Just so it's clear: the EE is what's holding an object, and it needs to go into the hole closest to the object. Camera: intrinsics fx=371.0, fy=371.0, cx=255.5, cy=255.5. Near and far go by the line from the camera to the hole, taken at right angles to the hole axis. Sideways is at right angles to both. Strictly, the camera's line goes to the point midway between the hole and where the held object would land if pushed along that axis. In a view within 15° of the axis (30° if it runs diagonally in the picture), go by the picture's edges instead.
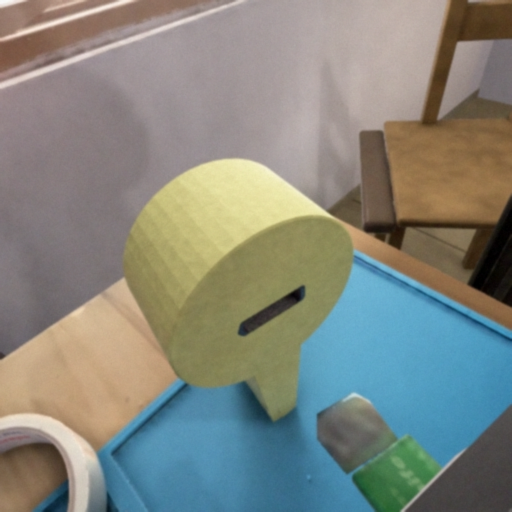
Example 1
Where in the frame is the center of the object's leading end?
[332, 402]
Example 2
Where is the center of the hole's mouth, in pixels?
[272, 311]
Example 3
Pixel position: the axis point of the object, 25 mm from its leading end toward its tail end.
[394, 476]
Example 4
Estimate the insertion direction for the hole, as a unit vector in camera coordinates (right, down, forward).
[-0.55, -0.57, 0.61]
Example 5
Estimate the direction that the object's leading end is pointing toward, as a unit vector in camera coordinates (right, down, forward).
[-0.55, -0.55, 0.63]
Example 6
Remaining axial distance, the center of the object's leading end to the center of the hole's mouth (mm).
33.1 mm
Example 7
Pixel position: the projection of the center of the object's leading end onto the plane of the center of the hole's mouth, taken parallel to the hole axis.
[271, 329]
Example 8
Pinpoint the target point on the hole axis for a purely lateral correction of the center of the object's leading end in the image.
[337, 385]
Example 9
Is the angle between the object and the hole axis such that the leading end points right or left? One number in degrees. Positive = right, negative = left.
-1
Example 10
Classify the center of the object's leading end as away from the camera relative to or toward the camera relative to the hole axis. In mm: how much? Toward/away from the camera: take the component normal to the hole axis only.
away, 9.6 mm
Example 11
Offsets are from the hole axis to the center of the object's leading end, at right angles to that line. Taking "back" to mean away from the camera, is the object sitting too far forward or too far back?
too far back
